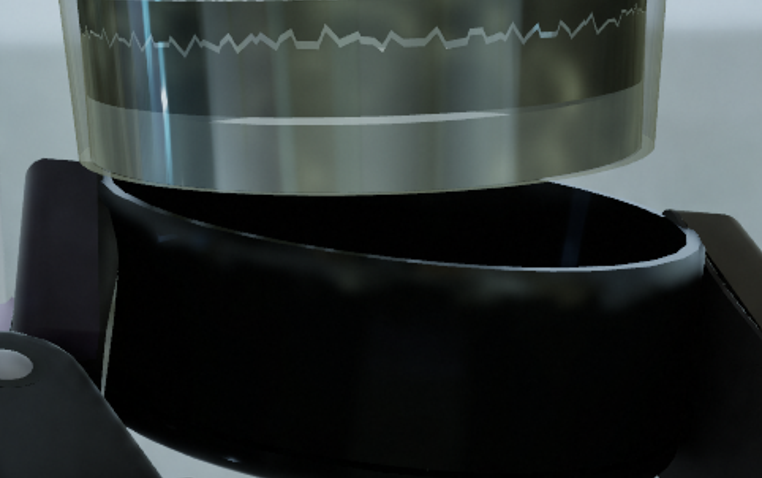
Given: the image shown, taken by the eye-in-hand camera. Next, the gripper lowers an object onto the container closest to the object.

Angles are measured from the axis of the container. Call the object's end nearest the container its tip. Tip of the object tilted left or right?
Right
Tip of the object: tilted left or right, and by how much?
Right by 8°
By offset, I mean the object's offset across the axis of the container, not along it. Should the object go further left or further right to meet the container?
left
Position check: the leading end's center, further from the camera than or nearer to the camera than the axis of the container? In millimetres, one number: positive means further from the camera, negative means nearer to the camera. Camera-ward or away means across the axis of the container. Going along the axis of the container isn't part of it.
+8.8
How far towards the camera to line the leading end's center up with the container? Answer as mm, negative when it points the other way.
+8.8
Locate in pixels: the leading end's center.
(391, 198)
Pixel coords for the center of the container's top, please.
(359, 146)
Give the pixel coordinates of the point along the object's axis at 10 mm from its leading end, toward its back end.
(379, 305)
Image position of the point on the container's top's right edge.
(655, 139)
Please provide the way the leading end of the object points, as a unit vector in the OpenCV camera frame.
[0.08, -0.99, -0.14]
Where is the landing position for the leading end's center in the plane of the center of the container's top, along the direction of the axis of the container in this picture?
(389, 131)
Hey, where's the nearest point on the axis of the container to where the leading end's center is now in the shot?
(361, 217)
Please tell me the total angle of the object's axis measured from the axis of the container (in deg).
8
